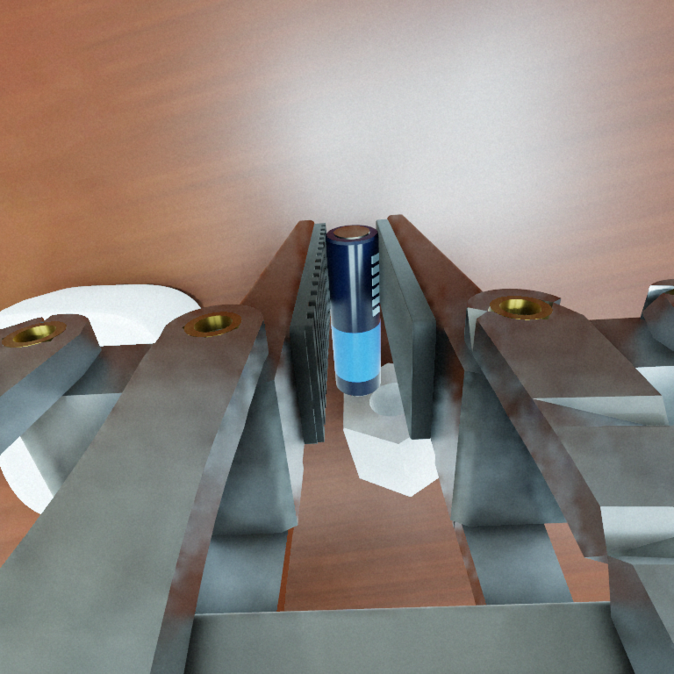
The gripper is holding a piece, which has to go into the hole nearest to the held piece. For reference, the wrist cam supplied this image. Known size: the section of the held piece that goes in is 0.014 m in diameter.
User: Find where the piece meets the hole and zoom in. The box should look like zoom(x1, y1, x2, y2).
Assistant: zoom(230, 220, 480, 470)
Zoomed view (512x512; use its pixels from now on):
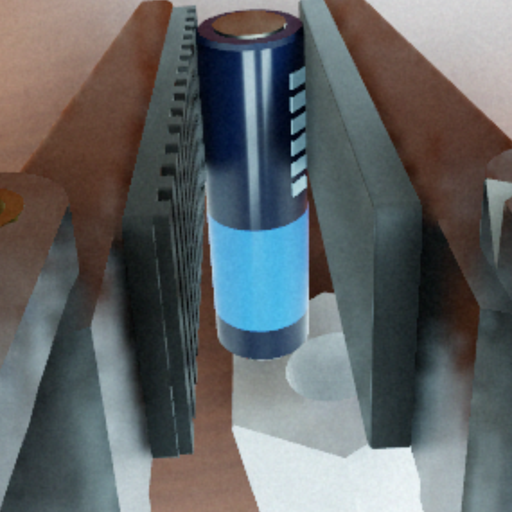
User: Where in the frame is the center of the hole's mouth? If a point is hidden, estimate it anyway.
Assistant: [333, 365]
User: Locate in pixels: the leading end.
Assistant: [263, 339]
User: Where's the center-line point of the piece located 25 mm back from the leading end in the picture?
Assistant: [257, 200]
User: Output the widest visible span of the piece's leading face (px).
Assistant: 84
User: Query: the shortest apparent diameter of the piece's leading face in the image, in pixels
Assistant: 54
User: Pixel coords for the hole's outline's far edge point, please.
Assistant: [324, 334]
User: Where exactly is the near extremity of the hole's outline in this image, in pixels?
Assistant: [343, 399]
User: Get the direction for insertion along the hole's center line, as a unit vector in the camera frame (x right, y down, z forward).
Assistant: [0.23, 0.80, 0.55]
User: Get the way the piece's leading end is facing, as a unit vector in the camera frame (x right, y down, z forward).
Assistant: [0.06, 0.84, 0.54]
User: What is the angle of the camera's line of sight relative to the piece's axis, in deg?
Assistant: 50
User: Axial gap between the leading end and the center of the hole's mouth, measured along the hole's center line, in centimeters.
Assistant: 0.79 cm
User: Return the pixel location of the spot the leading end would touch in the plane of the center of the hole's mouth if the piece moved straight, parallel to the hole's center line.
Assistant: [273, 376]
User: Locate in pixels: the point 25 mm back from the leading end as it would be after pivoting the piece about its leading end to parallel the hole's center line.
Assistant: [226, 207]
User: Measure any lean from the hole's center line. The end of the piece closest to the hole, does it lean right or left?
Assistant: It leans left.
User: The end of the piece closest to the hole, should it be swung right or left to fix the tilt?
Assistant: It should be swung right.
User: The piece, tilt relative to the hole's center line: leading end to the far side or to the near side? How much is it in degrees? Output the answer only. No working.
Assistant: 1° to the near side
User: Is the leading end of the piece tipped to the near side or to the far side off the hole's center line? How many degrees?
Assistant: 1° to the near side
